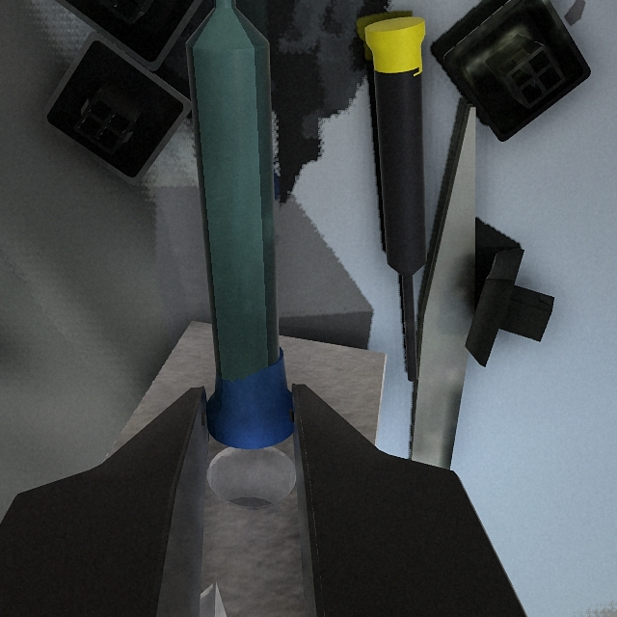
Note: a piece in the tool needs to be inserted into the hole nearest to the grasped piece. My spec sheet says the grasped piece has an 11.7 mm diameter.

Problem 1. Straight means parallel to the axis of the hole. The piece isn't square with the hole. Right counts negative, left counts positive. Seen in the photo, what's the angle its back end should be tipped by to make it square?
-5°
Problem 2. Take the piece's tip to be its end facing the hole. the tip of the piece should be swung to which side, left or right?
left
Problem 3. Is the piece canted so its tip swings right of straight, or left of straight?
Right
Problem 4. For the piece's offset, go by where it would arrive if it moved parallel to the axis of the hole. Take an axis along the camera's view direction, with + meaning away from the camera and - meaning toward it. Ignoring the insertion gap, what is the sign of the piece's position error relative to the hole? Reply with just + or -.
-
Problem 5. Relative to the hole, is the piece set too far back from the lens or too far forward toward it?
Too far forward toward the lens, 2 mm.
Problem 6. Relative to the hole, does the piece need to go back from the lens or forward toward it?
Back from the lens, 2 mm.
